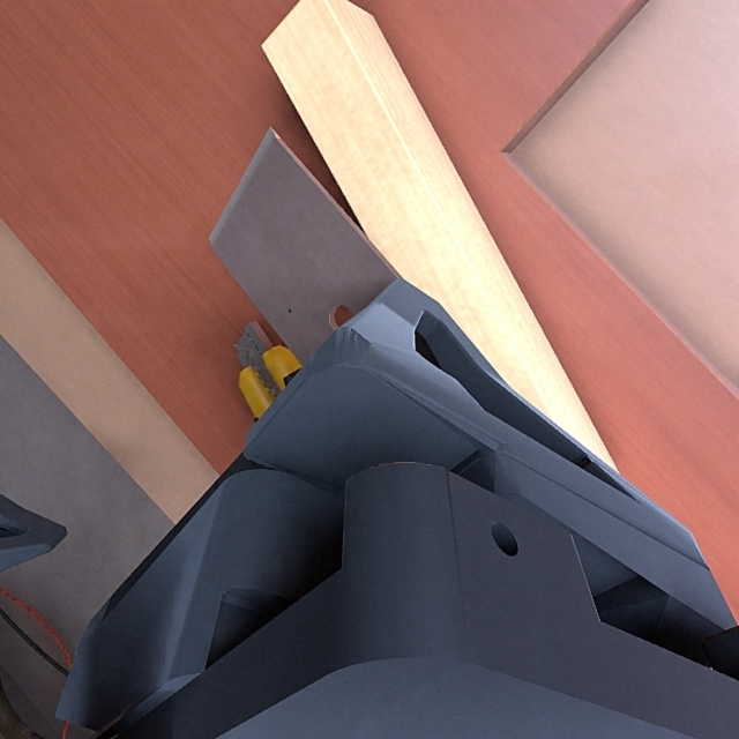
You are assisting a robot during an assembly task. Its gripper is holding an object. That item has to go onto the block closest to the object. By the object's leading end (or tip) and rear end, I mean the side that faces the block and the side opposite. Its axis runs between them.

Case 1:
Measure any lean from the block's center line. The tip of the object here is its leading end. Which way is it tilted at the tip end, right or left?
right
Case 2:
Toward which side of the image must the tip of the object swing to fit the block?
Left
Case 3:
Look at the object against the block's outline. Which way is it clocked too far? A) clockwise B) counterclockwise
B
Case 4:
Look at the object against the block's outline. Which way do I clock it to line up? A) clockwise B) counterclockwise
A
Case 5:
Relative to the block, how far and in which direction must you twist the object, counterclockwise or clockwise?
Twist it 17° clockwise.
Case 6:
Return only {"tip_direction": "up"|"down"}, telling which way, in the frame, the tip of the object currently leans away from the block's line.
{"tip_direction": "down"}
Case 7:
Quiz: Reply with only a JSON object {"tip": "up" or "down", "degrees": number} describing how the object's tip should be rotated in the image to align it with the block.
{"tip": "up", "degrees": 6}
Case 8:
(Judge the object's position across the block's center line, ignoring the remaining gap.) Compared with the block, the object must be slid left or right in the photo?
Right
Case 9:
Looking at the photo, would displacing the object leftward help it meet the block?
No
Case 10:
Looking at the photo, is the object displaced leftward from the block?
Yes
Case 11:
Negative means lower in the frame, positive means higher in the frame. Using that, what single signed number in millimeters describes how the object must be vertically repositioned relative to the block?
-5 mm
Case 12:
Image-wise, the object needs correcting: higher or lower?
Lower
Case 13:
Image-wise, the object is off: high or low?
High
